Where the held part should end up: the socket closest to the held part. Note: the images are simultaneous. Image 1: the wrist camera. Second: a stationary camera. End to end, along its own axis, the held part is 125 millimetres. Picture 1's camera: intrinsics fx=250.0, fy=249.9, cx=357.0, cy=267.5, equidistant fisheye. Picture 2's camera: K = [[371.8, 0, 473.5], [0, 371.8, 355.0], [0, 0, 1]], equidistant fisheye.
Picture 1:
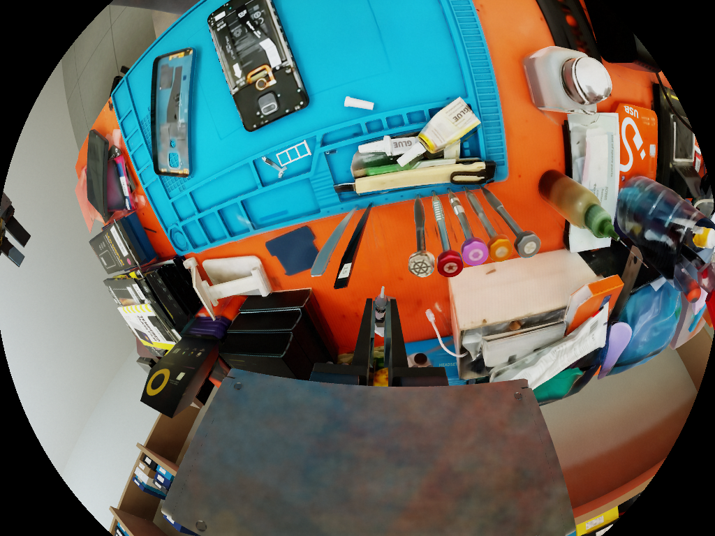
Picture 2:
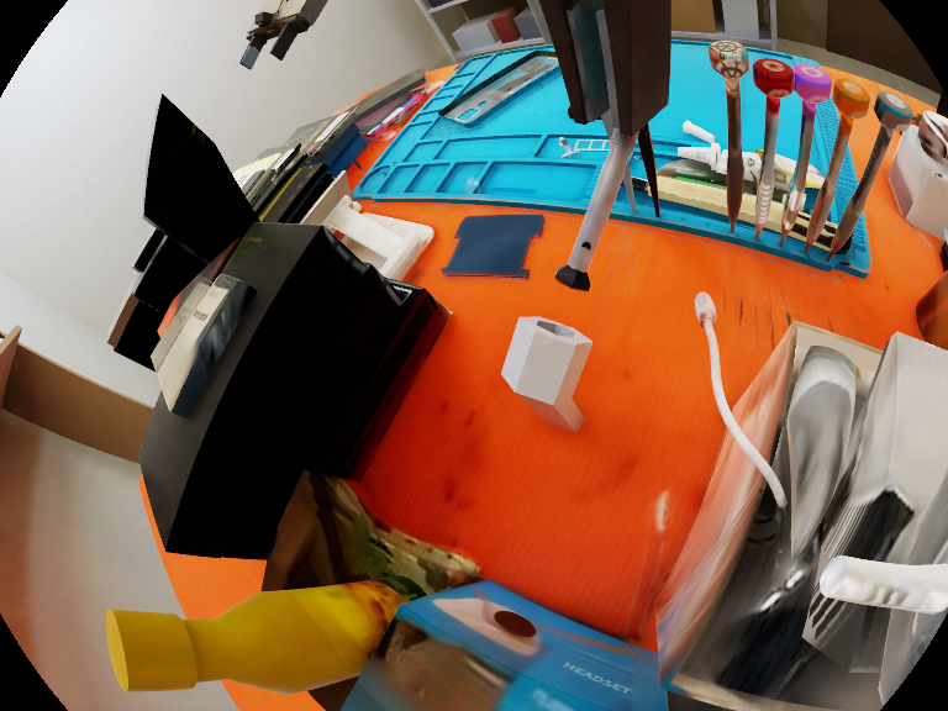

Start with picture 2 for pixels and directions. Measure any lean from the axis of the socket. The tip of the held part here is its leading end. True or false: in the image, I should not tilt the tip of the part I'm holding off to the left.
True
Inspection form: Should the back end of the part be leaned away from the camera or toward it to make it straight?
The back end should be leaned 7.6° away from the camera.
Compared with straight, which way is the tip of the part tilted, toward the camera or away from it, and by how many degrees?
Away from the camera, 7.6°
